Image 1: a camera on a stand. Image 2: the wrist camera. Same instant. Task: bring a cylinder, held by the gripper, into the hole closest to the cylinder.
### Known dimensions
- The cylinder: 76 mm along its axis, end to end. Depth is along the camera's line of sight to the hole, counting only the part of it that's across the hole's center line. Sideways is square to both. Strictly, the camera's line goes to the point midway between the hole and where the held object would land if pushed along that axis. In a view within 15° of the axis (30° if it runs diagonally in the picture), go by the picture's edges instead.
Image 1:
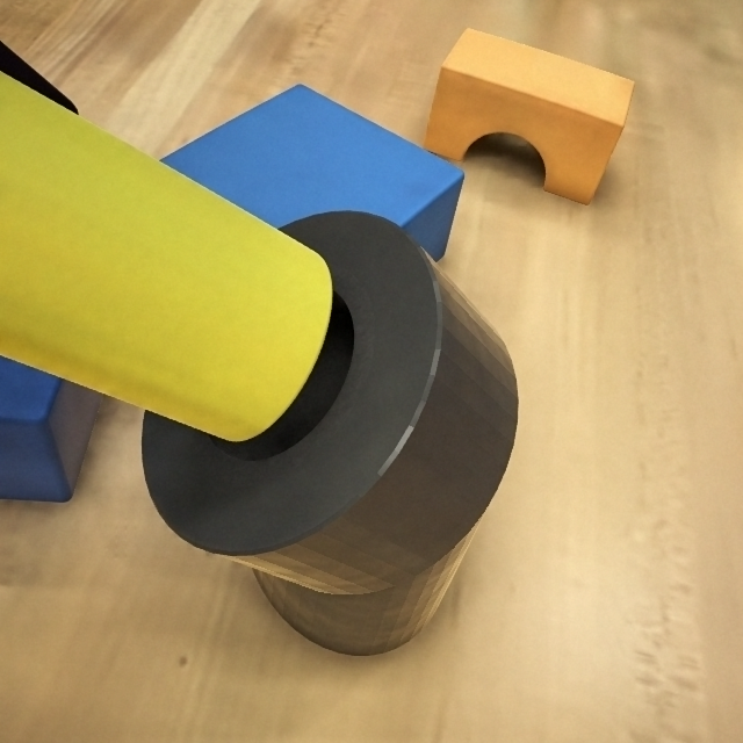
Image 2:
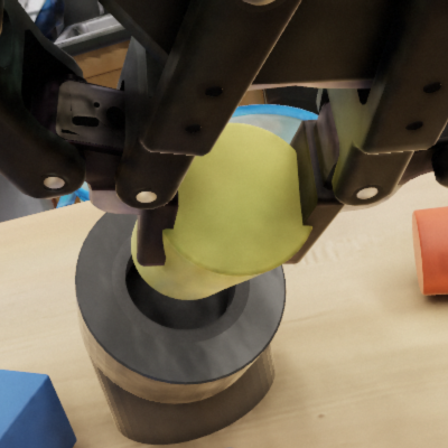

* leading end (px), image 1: (270, 345)
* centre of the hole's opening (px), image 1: (274, 367)
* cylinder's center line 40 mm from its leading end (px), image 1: (66, 247)
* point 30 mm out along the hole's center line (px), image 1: (167, 295)
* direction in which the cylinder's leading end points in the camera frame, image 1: [0.73, 0.37, 0.57]
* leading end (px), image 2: (185, 247)
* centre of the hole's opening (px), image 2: (180, 278)
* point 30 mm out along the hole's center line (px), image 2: (192, 243)
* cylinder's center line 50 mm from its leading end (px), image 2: (213, 216)
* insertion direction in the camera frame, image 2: [-0.01, 0.42, 0.91]
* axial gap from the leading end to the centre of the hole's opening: 10 mm
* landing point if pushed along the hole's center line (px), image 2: (181, 258)
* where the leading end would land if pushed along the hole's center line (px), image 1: (303, 368)
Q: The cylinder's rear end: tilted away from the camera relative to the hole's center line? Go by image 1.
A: yes
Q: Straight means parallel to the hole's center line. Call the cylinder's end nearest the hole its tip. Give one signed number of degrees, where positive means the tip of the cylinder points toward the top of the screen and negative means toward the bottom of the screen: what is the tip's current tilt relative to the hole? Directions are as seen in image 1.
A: 8
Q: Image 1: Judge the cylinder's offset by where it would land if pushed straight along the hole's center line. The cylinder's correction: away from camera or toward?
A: Away from the camera.
